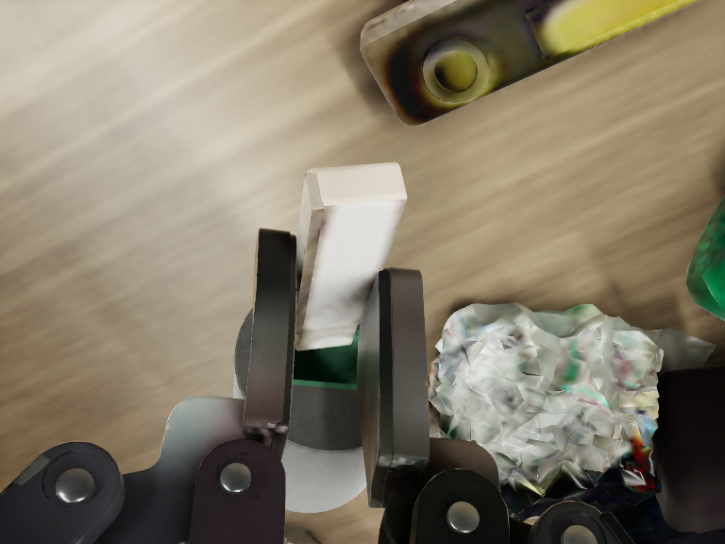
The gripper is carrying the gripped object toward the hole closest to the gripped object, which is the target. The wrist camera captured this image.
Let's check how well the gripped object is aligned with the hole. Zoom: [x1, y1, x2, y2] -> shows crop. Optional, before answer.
[230, 220, 460, 450]
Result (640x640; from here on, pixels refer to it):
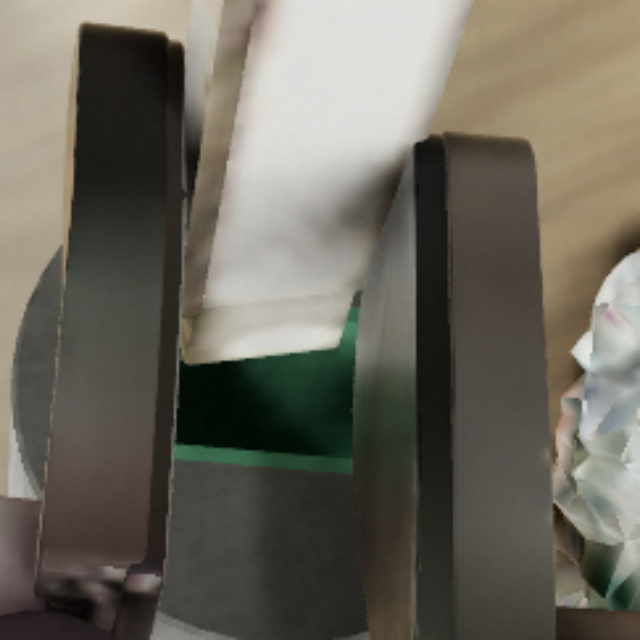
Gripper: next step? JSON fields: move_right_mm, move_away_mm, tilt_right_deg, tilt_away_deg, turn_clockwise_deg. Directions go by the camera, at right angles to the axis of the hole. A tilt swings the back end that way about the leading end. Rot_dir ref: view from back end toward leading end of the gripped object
{"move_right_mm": 2.9, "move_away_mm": -0.5, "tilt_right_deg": 0, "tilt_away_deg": 1, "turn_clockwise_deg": 15}
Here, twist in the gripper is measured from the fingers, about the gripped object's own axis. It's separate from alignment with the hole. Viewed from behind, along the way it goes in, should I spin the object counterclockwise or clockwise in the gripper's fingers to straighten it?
clockwise
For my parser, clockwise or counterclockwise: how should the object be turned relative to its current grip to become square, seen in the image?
clockwise
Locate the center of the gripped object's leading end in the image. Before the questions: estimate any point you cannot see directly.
(257, 329)
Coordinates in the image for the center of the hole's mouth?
(282, 384)
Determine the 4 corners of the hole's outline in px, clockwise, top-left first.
(167, 298), (411, 329), (400, 471), (149, 440)
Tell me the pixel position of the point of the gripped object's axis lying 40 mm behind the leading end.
(318, 65)
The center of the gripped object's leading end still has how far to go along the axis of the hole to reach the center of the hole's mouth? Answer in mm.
7.5 mm
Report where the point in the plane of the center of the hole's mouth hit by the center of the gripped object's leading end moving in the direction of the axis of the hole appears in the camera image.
(247, 368)
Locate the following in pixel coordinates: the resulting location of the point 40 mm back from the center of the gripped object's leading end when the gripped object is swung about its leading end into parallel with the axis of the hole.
(325, 61)
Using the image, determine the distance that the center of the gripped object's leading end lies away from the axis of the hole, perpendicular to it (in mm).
2.9 mm
